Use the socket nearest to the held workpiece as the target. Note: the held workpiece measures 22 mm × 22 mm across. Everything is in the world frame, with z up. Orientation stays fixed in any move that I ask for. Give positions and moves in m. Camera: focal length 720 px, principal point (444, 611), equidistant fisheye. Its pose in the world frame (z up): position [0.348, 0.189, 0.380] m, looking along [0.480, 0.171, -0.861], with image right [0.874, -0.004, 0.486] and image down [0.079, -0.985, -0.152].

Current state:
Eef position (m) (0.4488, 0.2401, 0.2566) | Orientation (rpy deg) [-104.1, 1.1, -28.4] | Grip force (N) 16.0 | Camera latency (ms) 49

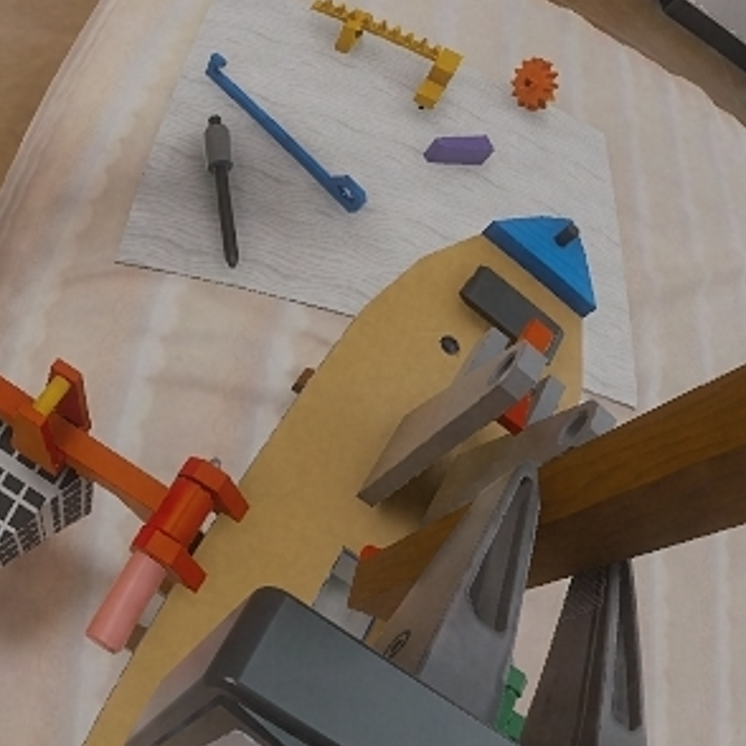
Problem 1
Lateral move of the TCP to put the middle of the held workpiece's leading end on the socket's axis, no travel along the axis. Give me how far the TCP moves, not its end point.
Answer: (0.0003, 0.0006, 0.0000)
